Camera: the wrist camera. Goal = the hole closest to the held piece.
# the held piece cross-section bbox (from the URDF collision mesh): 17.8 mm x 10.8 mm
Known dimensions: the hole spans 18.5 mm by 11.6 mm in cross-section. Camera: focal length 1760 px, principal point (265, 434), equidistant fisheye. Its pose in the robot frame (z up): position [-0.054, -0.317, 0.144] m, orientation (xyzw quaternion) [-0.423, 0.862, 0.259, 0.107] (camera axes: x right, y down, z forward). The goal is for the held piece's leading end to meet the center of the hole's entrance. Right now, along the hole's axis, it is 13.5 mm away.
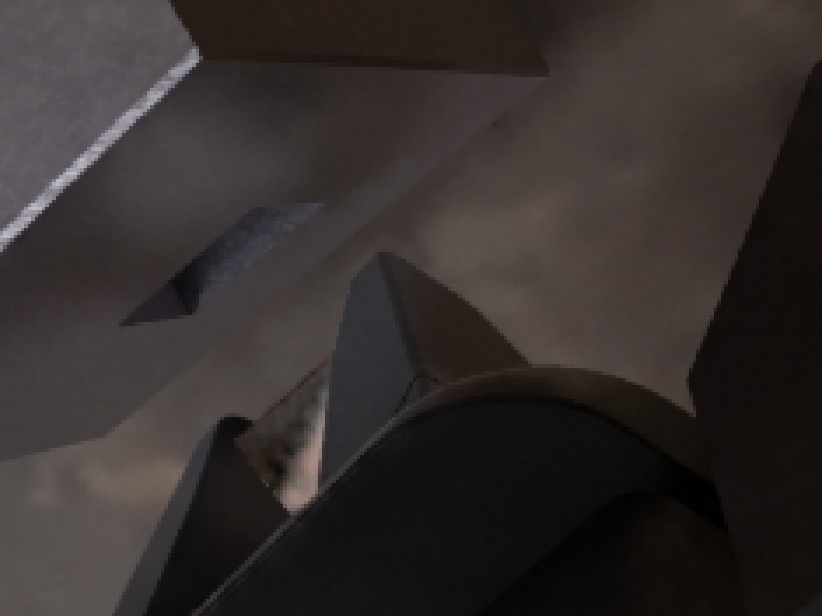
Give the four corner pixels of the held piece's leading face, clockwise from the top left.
(231, 441), (382, 307), (421, 297), (278, 423)
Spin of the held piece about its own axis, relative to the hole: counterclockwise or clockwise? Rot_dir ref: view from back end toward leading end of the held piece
clockwise
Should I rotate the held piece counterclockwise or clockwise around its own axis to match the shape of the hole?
counterclockwise
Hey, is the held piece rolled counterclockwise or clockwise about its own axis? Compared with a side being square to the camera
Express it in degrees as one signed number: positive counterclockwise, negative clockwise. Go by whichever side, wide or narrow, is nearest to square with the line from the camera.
+20
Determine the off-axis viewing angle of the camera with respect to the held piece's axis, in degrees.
82°
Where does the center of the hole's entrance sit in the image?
(220, 264)
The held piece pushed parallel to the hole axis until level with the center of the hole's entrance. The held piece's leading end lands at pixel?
(249, 238)
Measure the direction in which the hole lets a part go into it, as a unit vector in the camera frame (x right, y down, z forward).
[-0.50, -0.85, 0.18]
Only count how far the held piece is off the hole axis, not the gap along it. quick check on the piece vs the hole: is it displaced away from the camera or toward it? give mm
toward the camera, 2.3 mm
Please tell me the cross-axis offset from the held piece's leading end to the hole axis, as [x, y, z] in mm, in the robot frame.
[-0.1, 4.1, -0.2]
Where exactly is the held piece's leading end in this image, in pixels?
(327, 368)
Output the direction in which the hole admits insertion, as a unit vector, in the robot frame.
[0.97, 0.00, -0.25]
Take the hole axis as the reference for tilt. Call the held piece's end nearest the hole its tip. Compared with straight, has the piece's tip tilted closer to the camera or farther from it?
Closer to the camera.
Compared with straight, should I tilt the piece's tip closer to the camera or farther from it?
Farther from the camera.
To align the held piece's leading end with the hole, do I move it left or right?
left
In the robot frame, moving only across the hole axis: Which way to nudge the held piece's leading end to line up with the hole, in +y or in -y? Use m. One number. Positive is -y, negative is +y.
-0.0041
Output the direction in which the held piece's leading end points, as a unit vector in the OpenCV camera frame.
[-0.61, -0.78, 0.12]
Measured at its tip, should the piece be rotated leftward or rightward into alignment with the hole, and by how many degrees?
Rightward, 8°
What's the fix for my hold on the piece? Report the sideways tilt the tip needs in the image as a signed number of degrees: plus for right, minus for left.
8°
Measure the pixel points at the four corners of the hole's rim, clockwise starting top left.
(114, 327), (253, 207), (326, 201), (190, 315)
